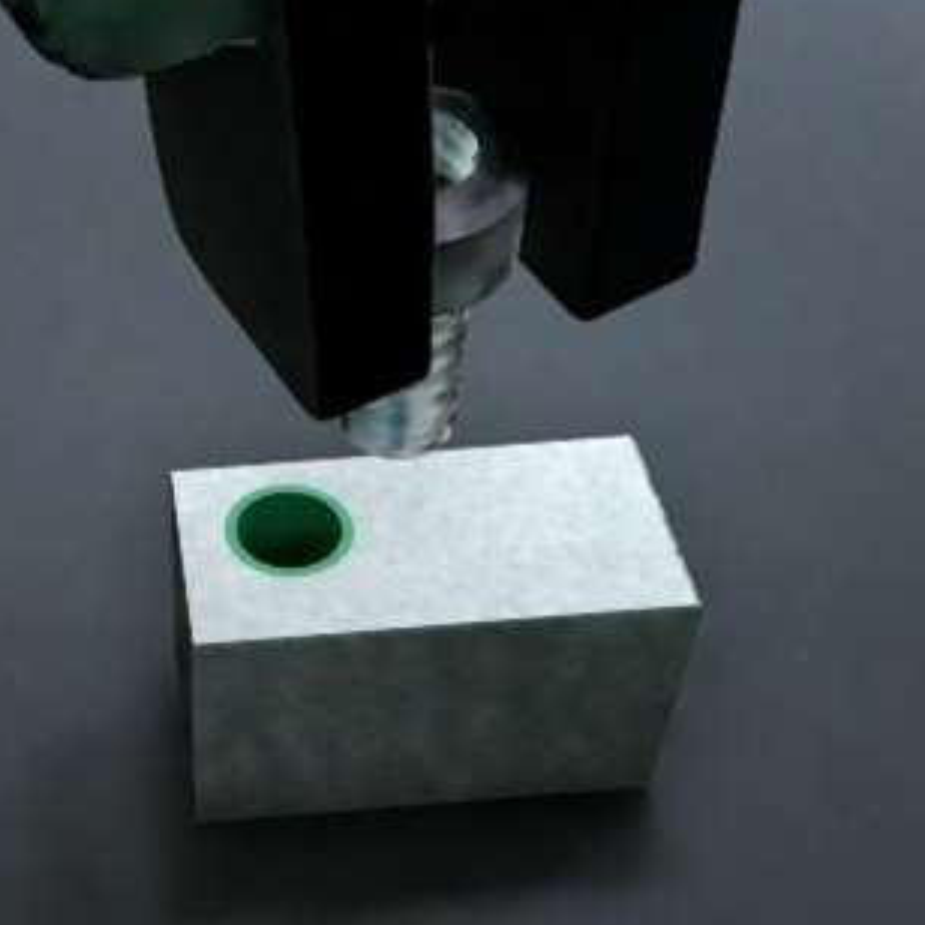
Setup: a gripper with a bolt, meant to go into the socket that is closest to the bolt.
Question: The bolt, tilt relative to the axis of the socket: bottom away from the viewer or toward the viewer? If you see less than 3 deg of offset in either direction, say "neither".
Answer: Away

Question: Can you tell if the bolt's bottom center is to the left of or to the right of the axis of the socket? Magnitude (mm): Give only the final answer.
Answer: 7.3 mm right

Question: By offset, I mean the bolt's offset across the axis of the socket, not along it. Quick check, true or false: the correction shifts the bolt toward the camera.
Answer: False

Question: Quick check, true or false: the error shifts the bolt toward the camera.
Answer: True

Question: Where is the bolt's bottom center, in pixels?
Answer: (397, 415)

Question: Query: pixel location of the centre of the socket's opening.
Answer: (289, 529)

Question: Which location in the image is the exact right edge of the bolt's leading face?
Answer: (455, 417)

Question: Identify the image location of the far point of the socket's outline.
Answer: (292, 491)

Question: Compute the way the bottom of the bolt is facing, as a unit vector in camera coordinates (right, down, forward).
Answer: [0.09, 0.57, 0.82]

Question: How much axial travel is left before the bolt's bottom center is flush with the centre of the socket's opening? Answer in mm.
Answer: 18.1 mm

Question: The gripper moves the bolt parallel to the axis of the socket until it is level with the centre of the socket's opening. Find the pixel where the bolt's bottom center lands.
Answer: (379, 589)
